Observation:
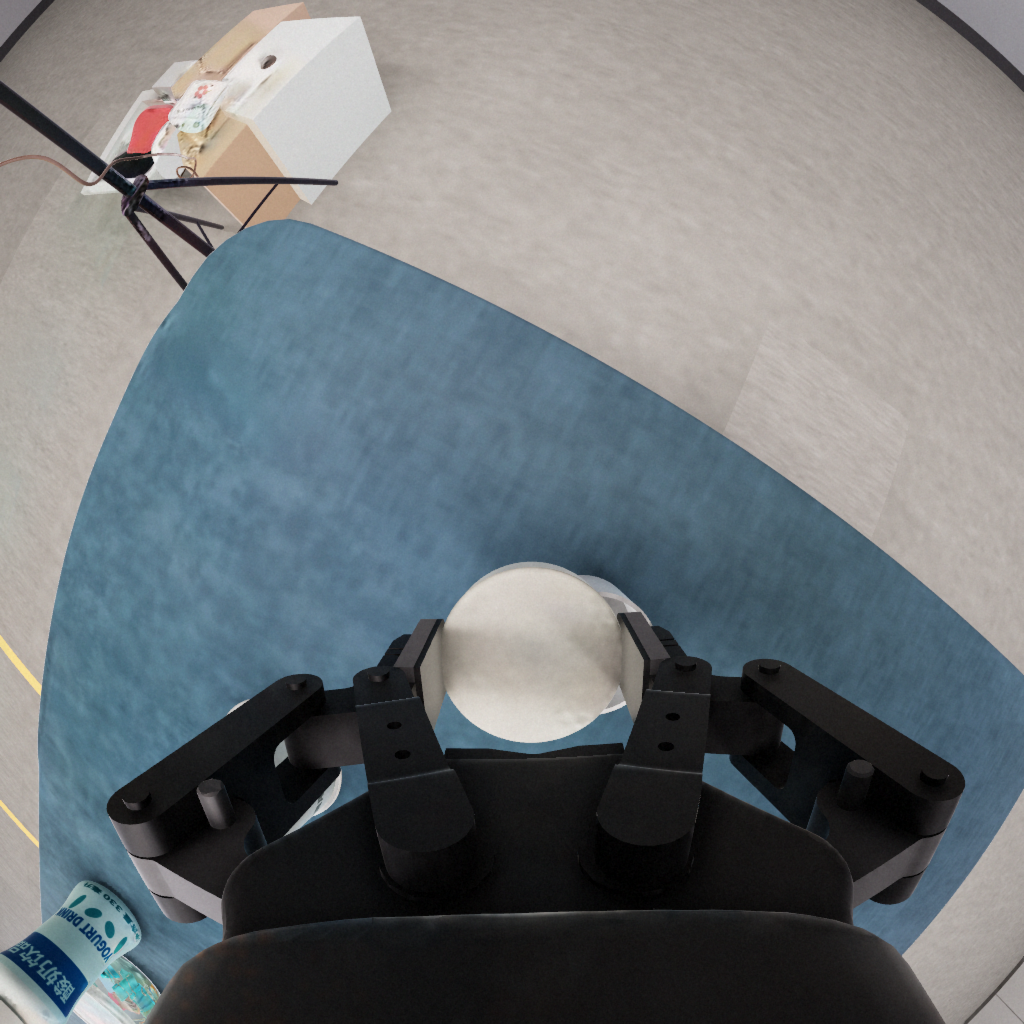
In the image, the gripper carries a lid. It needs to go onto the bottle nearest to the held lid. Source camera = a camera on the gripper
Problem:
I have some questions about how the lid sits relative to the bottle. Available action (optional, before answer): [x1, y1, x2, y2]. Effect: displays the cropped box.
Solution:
[360, 400, 790, 830]
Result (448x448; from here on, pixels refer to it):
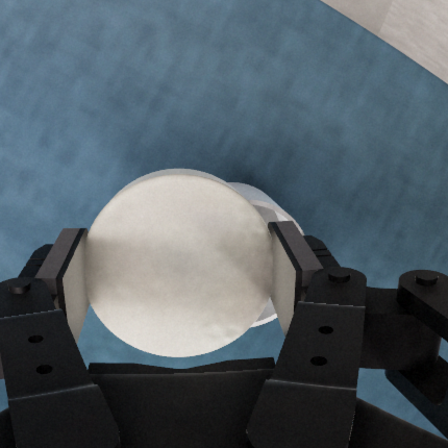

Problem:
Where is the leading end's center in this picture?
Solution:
[178, 252]

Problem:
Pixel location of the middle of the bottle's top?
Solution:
[244, 266]

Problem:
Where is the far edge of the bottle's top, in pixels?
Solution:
[262, 324]

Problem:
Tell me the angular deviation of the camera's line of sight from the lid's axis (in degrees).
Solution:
16°

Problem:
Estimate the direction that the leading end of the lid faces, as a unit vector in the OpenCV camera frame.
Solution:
[0.03, -0.03, 1.00]

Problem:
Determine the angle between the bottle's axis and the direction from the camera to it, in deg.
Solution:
19°

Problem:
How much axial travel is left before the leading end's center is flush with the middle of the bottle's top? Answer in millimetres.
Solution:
21.3 mm

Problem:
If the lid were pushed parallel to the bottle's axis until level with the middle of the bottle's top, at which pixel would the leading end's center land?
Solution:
[177, 236]

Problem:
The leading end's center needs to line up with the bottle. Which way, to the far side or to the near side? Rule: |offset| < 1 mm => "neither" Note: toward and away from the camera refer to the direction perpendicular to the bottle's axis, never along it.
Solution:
Far side

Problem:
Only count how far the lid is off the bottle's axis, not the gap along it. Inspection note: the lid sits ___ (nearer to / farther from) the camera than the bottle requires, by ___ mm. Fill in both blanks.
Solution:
Nearer to, 18.1 mm

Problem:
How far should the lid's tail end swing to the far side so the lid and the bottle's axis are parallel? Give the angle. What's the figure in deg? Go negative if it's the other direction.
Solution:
-1

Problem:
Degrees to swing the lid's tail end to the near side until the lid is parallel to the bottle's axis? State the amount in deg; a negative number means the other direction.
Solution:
1
